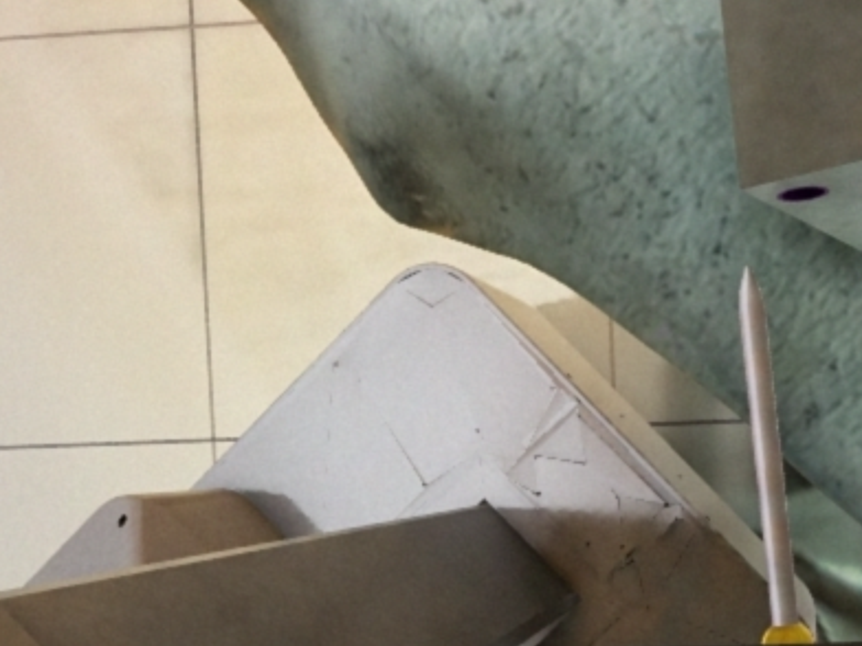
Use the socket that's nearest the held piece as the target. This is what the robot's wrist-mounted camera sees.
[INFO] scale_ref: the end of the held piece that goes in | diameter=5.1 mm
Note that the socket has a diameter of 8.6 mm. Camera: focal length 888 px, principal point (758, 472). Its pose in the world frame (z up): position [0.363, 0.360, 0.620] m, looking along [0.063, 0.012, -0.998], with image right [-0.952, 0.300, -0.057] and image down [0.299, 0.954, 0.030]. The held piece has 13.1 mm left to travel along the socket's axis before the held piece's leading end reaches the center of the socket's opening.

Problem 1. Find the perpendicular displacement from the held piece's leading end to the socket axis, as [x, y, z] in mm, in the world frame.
[-12.0, 2.5, -1.5]
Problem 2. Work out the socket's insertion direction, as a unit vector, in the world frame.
[-0.20, -0.98, 0.00]
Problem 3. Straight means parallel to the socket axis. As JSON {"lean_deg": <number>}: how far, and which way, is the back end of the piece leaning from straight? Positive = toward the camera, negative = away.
{"lean_deg": 6}
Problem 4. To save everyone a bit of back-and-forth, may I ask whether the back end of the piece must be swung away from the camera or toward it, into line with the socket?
Away
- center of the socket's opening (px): (802, 194)
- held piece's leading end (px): (747, 266)
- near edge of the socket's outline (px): (803, 187)
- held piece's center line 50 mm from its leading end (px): (774, 520)
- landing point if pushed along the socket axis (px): (740, 199)
